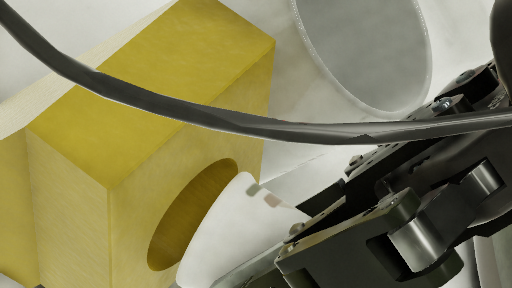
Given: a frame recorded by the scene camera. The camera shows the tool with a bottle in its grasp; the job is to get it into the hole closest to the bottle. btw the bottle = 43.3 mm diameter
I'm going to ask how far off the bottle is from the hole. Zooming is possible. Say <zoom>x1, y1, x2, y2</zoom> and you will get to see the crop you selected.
<zoom>130, 78, 340, 288</zoom>
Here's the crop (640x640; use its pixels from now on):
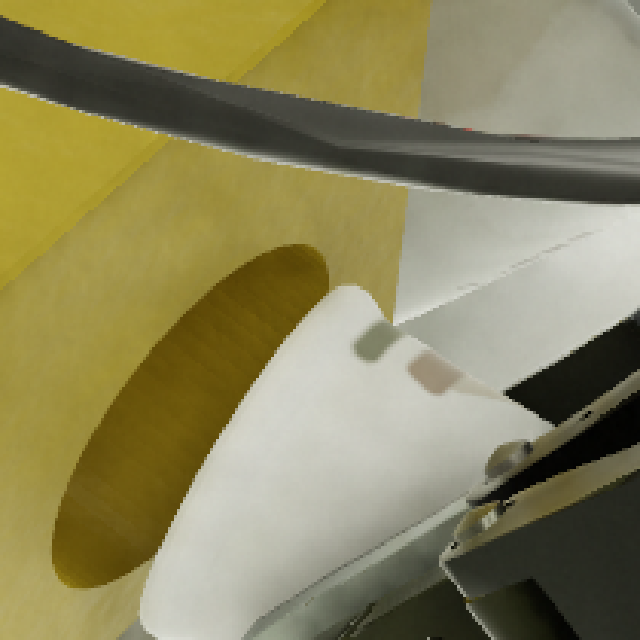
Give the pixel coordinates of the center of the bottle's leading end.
[246, 454]
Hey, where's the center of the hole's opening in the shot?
[193, 417]
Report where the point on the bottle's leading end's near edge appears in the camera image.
[221, 431]
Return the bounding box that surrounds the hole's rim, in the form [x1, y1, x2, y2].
[51, 243, 328, 588]
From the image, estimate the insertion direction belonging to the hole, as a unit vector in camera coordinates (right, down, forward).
[-0.76, -0.55, 0.34]
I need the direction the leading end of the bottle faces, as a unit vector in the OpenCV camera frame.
[-0.85, -0.50, 0.16]
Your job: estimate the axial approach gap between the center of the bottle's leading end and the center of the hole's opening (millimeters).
7.2 mm
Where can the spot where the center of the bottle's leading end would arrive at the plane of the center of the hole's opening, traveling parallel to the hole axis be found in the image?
[196, 416]
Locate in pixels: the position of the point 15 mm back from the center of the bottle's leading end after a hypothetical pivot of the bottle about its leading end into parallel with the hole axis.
[352, 534]
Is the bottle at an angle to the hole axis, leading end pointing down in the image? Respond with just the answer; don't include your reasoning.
Yes
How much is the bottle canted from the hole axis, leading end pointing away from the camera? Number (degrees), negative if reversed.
-10
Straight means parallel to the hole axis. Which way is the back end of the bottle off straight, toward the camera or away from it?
Away from the camera, by 10°.
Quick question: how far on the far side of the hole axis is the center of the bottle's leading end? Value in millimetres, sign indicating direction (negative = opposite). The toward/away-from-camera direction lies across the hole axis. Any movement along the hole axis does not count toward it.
0.6
